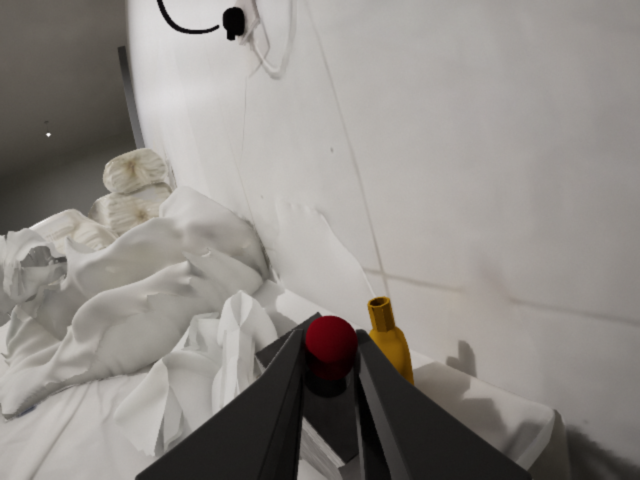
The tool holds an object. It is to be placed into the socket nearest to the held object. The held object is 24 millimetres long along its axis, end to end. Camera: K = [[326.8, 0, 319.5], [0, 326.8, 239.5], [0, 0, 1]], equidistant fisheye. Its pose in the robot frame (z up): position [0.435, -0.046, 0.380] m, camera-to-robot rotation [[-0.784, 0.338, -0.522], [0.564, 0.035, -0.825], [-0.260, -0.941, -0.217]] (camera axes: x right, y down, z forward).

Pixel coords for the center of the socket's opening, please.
(325, 375)

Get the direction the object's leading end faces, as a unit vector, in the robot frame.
[-0.19, -0.71, -0.67]

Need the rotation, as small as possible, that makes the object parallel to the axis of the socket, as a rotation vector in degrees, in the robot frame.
[8, -3, 1]

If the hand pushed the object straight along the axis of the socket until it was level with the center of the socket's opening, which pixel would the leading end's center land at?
(326, 372)

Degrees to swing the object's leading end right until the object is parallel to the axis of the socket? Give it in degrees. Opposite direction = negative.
4

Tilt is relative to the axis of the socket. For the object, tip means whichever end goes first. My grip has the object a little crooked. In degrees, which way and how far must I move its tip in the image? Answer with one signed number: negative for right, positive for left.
-4°

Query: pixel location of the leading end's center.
(329, 356)

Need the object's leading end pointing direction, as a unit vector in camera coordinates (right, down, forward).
[-0.08, 0.55, 0.83]

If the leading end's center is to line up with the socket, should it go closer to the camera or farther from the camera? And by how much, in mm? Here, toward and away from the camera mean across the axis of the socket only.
closer, 1 mm

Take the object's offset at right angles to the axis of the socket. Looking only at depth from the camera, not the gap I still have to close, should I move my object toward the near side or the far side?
Toward the near side.

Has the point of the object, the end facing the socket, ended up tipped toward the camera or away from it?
Away from it

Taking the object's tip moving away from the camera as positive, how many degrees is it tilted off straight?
8°

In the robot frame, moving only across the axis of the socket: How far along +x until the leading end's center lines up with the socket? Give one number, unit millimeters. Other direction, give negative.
1
